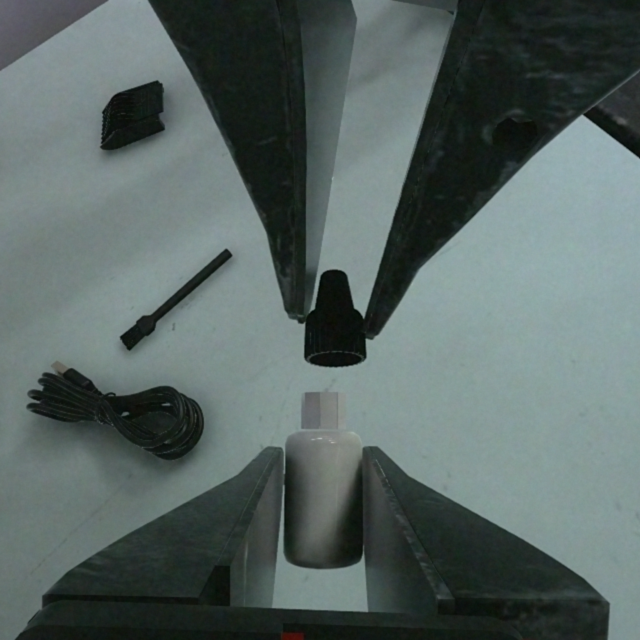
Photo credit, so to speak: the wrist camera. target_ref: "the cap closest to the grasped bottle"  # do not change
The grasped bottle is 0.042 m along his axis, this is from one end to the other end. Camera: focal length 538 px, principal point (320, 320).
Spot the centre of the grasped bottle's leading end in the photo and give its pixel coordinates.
(323, 393)
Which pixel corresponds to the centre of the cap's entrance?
(335, 359)
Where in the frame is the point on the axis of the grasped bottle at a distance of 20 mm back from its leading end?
(323, 471)
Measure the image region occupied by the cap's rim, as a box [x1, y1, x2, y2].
[309, 352, 361, 366]
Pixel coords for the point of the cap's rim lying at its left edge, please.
(308, 360)
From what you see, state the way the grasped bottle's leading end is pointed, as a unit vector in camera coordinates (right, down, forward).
[0.00, -0.98, 0.21]
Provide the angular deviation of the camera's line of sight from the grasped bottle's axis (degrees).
85.7
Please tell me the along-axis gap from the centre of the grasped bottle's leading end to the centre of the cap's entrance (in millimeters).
6.5
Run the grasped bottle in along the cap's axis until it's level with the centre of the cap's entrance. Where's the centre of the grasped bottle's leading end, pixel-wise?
(323, 369)
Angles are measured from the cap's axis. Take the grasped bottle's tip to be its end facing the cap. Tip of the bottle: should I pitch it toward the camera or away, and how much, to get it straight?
Away, 8.5°
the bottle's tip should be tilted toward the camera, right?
no
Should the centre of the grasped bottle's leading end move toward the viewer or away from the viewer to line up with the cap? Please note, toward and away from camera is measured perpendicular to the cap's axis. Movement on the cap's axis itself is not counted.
Toward
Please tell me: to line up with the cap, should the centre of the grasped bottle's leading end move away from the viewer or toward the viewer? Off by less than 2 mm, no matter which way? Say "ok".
Toward
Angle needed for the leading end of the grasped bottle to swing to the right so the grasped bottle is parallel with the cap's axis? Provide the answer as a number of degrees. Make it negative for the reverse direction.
-0.8
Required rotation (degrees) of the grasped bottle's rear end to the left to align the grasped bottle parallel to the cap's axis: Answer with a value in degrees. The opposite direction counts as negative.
-0.8
